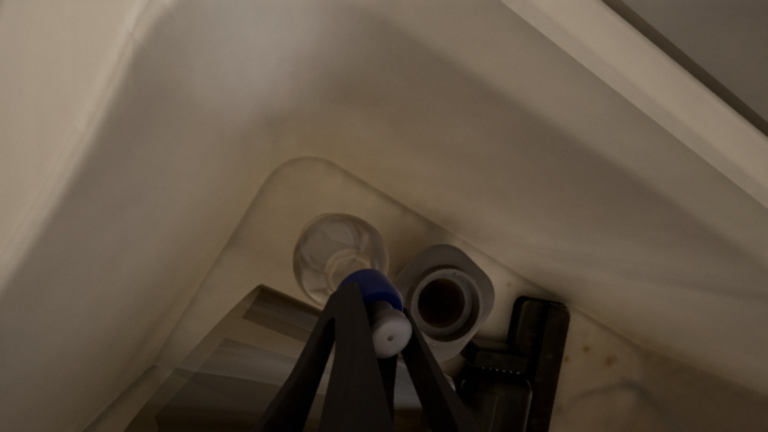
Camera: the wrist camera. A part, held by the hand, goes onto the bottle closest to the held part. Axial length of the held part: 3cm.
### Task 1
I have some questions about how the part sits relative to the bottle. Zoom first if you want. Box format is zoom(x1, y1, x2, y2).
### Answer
zoom(290, 210, 440, 360)
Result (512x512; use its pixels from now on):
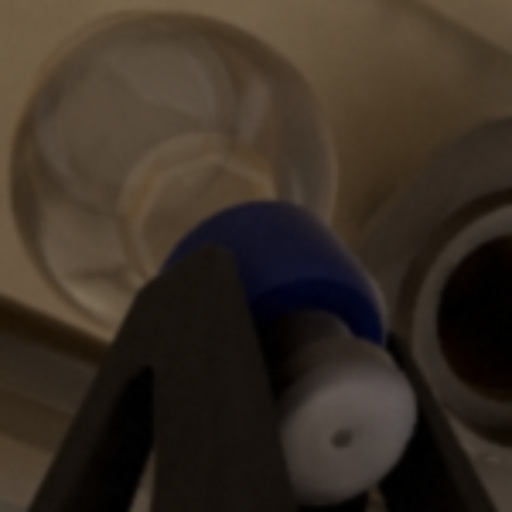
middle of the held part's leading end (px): [251, 293]
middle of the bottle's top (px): [211, 231]
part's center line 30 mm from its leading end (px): [342, 438]
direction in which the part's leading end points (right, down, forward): [-0.37, -0.31, 0.87]
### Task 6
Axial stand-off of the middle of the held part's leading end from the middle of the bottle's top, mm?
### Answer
Unclear when looking along the axis: about 0 to 12 mm. A look from the side would settle it.
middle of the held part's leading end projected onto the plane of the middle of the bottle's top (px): [242, 279]
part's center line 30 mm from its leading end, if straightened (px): [294, 360]
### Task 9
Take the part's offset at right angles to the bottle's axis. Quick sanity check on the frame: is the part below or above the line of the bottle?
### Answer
Below
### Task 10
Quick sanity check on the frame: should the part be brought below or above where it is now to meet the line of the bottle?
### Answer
Above
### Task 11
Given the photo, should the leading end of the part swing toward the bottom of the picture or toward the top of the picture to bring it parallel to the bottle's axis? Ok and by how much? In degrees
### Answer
down, 18°
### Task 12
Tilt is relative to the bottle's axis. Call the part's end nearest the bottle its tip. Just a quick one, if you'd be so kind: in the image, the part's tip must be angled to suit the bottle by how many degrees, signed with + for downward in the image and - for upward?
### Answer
+18°
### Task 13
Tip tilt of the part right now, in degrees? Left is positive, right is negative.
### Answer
+11°
